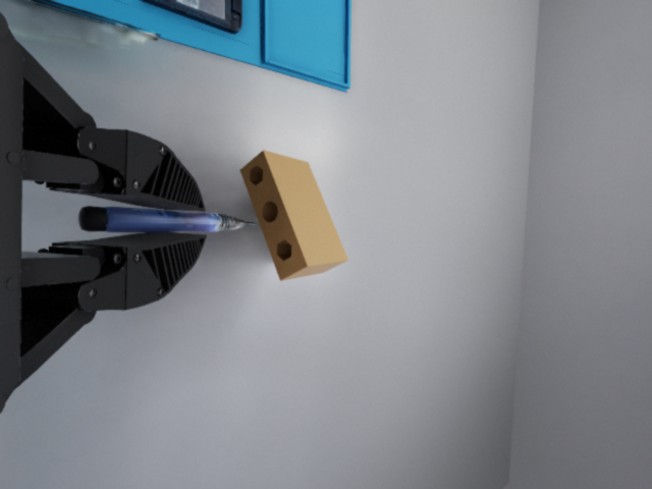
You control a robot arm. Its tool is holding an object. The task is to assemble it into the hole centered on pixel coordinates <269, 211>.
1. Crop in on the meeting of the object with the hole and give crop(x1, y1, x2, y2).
crop(190, 140, 310, 260)
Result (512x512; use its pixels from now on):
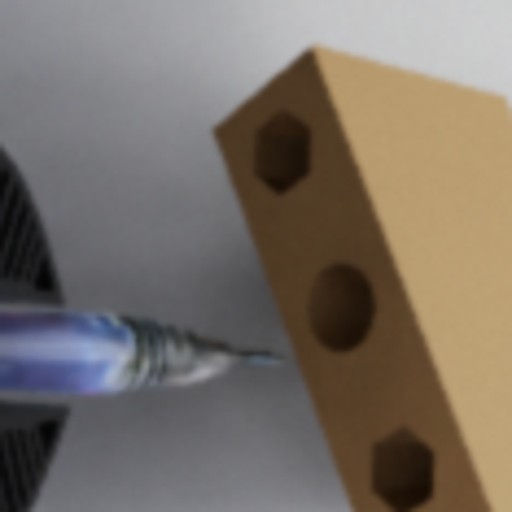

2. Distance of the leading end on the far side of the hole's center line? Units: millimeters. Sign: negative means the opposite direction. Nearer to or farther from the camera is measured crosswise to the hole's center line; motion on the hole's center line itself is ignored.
9.9

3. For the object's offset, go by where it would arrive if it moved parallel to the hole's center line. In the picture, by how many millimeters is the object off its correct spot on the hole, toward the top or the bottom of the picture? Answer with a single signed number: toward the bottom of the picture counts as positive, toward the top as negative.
+8.2 mm

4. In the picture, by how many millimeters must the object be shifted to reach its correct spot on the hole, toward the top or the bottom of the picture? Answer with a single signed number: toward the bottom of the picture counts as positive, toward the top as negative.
-8.2 mm

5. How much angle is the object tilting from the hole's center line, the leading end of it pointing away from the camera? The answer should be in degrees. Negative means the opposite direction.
-7

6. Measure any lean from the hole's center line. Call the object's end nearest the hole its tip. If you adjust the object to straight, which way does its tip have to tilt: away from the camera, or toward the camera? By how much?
Away from the camera, 7 degrees
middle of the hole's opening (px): [340, 307]
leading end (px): [282, 359]
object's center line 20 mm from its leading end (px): [168, 355]
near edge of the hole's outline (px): [374, 308]
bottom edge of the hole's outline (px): [339, 352]
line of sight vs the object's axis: 52°
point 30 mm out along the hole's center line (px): [184, 298]
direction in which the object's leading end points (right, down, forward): [0.65, -0.02, 0.76]
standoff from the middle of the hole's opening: 1.9 mm
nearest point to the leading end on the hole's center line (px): [331, 307]
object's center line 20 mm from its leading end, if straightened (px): [179, 357]
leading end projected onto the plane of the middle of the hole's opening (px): [291, 359]
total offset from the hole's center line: 12.9 mm
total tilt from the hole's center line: 7°
